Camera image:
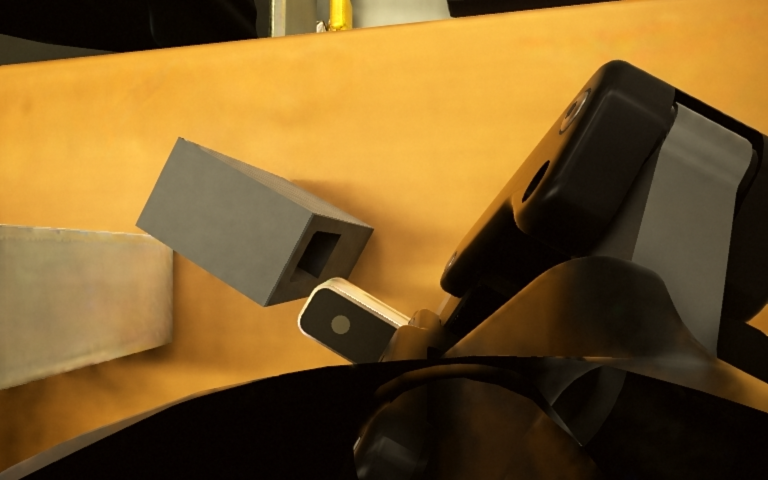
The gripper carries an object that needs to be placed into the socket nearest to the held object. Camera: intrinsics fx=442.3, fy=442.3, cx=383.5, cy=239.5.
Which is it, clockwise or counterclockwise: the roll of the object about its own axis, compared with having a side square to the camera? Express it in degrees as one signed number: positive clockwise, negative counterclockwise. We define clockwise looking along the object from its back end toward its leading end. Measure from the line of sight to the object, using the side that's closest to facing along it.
-12
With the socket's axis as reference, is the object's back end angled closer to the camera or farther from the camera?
farther
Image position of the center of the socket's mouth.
[316, 256]
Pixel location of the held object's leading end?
[313, 297]
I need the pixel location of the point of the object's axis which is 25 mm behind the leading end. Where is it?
[378, 336]
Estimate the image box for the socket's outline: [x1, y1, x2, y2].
[287, 230, 341, 283]
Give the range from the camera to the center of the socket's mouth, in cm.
15.3 cm
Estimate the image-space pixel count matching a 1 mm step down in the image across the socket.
2.9
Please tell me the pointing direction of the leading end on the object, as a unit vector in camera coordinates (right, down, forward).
[-0.86, -0.51, 0.04]
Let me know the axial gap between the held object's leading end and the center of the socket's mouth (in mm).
7.5 mm
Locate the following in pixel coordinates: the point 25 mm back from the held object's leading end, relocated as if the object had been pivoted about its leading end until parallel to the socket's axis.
[378, 337]
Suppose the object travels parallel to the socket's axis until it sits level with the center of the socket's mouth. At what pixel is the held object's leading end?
[294, 286]
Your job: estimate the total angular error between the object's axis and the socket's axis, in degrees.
10°
